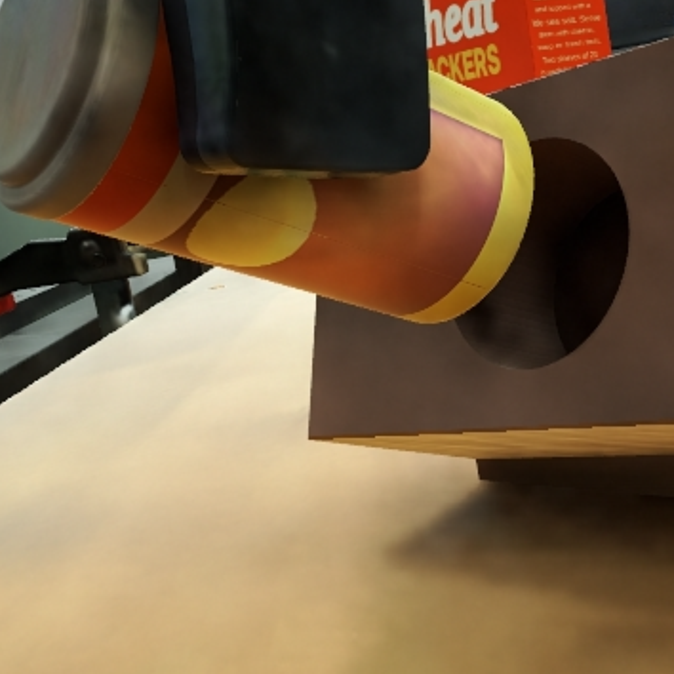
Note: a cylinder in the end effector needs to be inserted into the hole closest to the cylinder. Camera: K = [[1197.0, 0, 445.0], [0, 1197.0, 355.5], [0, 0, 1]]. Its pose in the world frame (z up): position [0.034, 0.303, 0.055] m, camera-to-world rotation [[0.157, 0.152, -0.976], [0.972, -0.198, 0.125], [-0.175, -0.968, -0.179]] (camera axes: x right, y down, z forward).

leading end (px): (452, 211)
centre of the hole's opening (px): (531, 253)
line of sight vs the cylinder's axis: 51 deg
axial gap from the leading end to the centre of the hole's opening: 11.8 mm
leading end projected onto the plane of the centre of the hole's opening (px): (519, 233)
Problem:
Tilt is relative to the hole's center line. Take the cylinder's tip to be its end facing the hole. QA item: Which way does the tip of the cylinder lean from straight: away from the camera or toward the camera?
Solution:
The tip leans 4° toward the camera.
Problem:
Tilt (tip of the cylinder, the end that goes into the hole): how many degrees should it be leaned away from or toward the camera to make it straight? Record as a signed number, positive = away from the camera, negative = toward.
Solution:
4°
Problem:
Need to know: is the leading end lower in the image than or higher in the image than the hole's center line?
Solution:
higher
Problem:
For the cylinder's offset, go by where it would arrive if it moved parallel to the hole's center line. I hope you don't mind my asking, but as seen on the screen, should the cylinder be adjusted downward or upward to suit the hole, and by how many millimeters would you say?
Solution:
Downward, 1.9 mm
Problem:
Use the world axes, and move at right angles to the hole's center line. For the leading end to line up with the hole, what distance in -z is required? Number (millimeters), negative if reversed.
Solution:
2.4
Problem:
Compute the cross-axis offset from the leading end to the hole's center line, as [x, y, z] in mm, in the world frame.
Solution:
[2.4, 0.5, -2.4]
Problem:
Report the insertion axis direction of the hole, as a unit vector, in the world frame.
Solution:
[-0.55, 0.74, -0.38]
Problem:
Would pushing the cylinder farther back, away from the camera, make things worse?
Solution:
Yes
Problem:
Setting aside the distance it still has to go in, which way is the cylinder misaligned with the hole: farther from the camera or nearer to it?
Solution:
Farther
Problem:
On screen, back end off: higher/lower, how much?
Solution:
Higher, 2°
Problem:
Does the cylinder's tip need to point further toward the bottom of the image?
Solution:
No
